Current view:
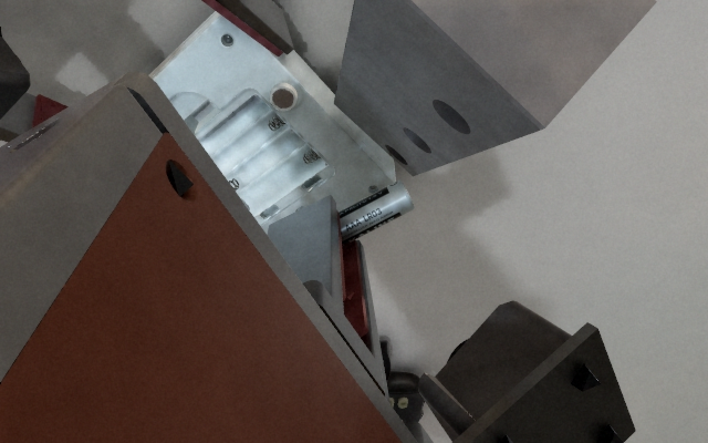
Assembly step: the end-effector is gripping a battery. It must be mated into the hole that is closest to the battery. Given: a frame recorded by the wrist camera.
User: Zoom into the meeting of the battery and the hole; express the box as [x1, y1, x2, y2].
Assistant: [270, 80, 470, 280]
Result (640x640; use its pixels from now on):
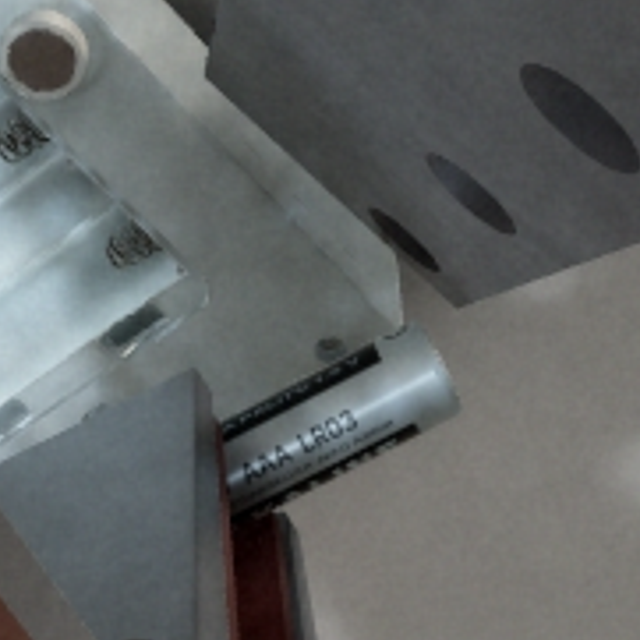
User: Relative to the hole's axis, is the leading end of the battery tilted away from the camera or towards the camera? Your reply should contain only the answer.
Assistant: towards
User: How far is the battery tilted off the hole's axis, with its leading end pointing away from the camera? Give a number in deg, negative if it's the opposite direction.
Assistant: -10
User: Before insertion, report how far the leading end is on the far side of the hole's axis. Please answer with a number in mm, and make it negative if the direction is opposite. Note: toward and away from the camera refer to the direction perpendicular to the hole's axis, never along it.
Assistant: 7
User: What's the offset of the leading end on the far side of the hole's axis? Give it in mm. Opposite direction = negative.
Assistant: 7
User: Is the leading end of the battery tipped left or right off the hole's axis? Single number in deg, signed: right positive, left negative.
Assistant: 21
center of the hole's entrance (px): (470, 194)
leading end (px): (443, 363)
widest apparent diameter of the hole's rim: 119 px
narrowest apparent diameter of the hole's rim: 27 px
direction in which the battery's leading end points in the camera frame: [0.88, -0.46, -0.13]
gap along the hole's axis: 12 mm
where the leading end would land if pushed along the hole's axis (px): (528, 268)
